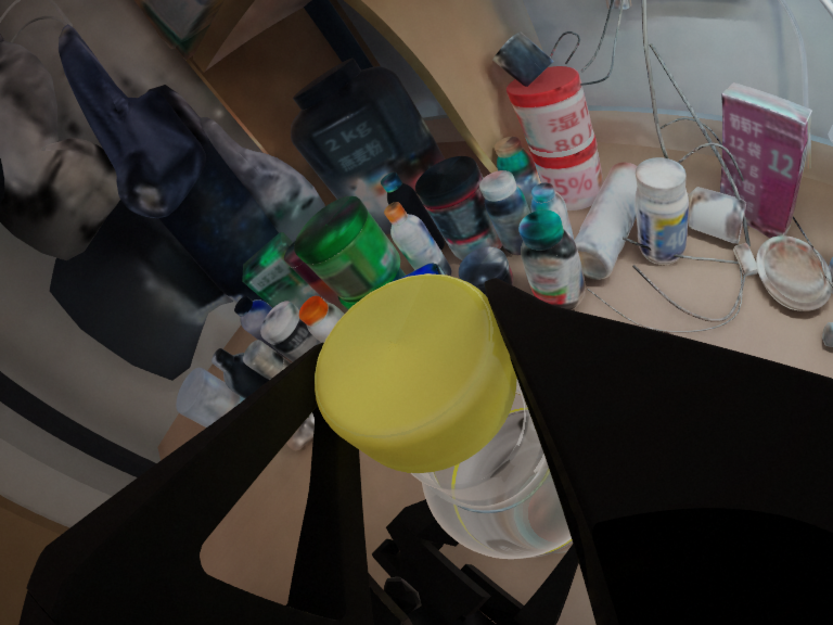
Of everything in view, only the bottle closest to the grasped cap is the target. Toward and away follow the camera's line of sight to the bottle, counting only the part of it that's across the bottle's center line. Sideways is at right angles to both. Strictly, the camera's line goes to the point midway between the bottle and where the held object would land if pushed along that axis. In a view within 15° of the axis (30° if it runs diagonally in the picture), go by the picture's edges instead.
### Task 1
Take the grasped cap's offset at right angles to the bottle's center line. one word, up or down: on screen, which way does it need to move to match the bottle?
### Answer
down

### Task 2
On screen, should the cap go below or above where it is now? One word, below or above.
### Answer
below

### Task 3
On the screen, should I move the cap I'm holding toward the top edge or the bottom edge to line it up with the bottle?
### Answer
bottom

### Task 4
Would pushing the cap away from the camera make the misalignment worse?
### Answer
Yes

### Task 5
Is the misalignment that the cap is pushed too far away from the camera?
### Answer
Yes

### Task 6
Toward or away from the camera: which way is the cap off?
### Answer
Away from the camera

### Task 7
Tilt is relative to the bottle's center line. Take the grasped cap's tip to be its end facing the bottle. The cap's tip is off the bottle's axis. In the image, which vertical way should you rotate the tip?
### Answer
Up

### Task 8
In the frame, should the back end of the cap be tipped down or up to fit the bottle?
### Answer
down
